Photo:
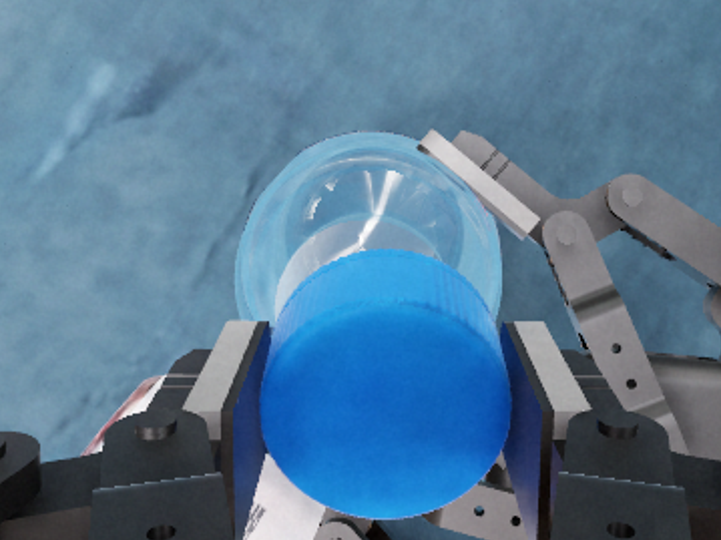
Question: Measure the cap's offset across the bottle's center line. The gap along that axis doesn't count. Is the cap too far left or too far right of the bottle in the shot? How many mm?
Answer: Right, 3.8 mm

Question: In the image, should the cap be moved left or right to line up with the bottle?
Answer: Left

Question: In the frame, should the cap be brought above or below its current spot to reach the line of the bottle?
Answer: Above

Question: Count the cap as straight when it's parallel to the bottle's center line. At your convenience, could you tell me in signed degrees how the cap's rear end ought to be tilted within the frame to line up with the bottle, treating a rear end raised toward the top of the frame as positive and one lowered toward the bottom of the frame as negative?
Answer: +17°

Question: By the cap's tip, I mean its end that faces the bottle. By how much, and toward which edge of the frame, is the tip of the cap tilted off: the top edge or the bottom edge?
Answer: 17° toward the top edge

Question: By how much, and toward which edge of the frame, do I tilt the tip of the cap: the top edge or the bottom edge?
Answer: 17° toward the bottom edge
